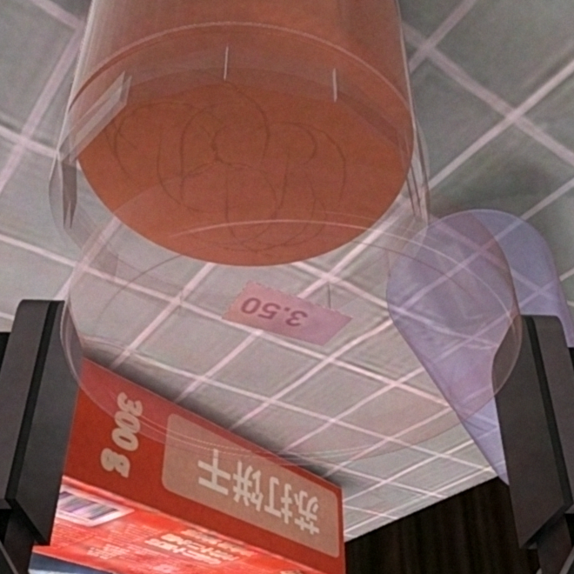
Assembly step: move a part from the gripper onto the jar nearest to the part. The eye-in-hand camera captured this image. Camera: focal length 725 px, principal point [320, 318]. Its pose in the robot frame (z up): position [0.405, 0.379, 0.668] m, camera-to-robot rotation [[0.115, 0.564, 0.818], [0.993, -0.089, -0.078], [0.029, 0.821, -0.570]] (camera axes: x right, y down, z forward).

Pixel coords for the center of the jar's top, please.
[244, 225]
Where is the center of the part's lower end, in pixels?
[294, 323]
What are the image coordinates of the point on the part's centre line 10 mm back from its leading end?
[294, 367]
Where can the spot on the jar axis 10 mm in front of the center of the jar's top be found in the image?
[243, 262]
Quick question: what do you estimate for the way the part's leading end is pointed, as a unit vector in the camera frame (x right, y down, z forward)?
[-0.02, -0.80, 0.59]
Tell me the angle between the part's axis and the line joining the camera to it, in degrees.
54
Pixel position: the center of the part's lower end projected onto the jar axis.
[240, 324]
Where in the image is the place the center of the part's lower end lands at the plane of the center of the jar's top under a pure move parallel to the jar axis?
[293, 225]
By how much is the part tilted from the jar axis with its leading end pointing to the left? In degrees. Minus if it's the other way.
0
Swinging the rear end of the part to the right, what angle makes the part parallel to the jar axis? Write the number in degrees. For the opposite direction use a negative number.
0
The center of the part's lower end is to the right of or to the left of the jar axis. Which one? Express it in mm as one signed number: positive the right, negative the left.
10.2
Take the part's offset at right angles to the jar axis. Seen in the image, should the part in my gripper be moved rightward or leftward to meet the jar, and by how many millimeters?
Leftward, 10.2 mm
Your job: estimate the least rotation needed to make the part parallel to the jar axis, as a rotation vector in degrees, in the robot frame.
[0, 2, 0]
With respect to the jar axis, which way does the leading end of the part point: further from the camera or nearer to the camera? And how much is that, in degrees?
2° further
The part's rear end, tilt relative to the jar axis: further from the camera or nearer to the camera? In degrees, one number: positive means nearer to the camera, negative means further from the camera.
2
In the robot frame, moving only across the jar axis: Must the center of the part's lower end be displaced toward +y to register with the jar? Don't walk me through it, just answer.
no
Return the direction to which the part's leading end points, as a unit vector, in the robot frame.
[0.03, 0.00, -1.00]
